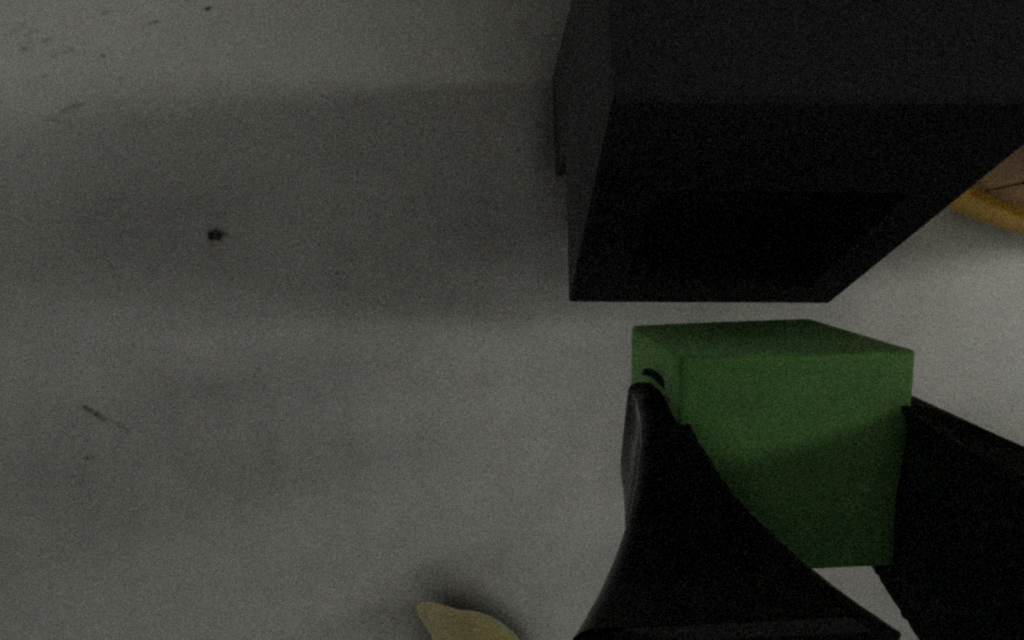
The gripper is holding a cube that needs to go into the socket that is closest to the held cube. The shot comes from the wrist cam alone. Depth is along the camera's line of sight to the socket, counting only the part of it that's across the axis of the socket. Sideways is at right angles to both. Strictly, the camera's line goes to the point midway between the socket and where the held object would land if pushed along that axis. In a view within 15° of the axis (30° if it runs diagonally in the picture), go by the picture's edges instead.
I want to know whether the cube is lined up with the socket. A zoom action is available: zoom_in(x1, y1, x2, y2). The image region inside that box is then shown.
zoom_in(430, 120, 900, 590)
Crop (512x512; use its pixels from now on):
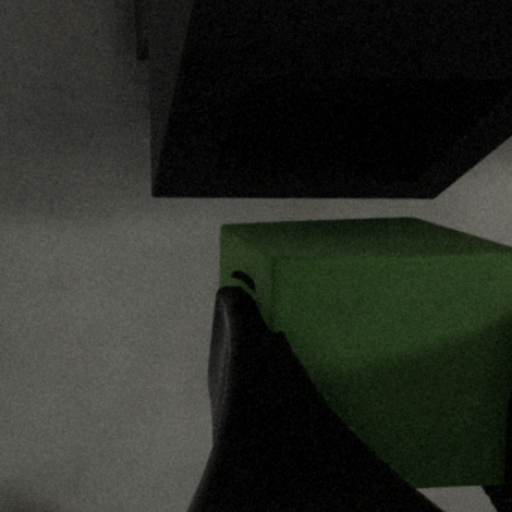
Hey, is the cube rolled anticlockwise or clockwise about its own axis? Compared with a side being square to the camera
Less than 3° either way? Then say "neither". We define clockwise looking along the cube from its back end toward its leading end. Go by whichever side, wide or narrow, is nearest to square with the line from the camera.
Clockwise
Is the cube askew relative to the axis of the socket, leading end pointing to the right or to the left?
Right
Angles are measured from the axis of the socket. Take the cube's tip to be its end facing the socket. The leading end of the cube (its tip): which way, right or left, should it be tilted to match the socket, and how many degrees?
Left, 8°
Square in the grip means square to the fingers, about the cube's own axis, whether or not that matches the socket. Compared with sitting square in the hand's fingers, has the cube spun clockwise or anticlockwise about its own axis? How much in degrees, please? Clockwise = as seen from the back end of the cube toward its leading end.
0°
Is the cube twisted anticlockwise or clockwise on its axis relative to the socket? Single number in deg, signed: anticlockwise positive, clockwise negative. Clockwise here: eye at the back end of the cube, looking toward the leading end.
-1
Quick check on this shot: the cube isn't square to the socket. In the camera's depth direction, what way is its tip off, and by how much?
Toward the camera, 26°
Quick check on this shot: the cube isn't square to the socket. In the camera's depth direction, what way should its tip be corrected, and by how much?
Away from the camera, 26°
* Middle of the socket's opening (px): x=344, y=136
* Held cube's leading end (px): x=353, y=233
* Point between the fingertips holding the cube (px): x=341, y=325
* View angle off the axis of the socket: 65°
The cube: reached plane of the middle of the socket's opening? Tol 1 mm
No
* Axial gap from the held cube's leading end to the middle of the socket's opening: 16 mm
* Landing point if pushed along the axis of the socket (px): x=342, y=138
